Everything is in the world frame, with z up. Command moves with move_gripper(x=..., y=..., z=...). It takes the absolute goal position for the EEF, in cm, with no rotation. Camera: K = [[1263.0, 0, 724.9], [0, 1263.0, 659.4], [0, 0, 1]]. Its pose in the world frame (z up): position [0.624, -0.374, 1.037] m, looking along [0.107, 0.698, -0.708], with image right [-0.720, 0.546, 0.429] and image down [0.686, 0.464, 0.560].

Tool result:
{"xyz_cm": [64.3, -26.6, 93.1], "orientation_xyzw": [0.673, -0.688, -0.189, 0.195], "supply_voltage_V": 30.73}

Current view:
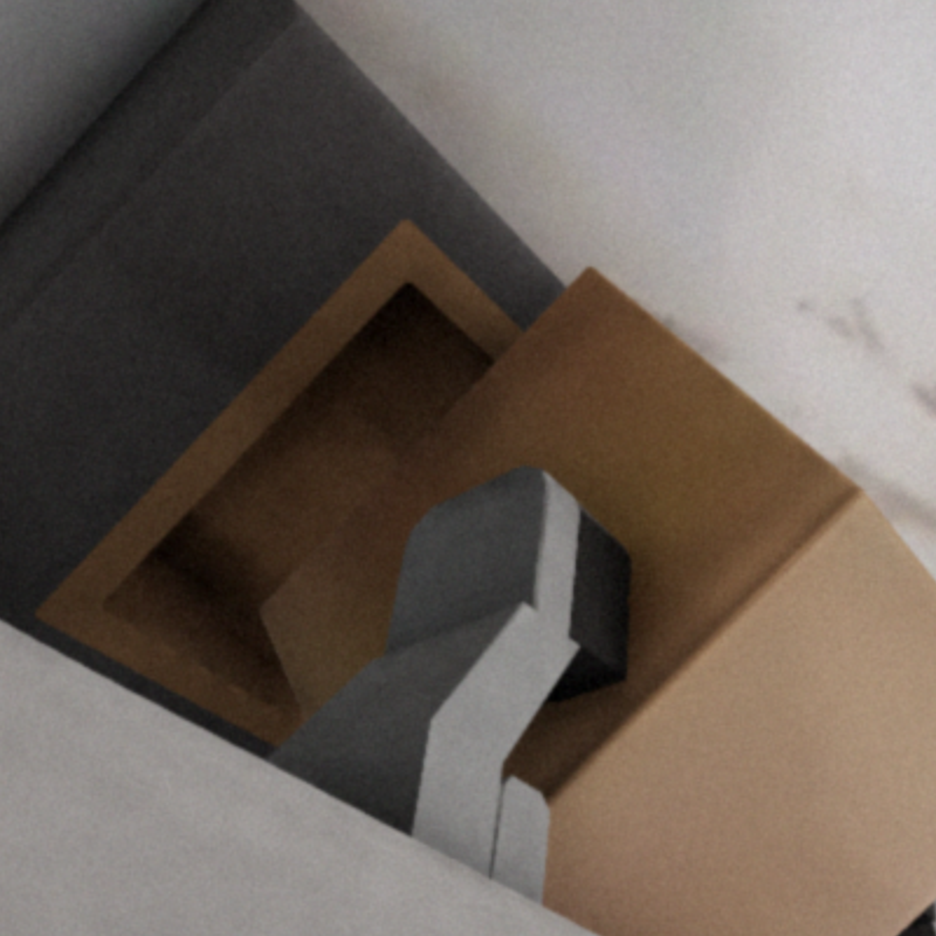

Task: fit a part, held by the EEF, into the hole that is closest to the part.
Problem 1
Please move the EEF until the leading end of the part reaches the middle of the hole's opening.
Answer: move_gripper(x=66.2, y=-27.0, z=91.0)
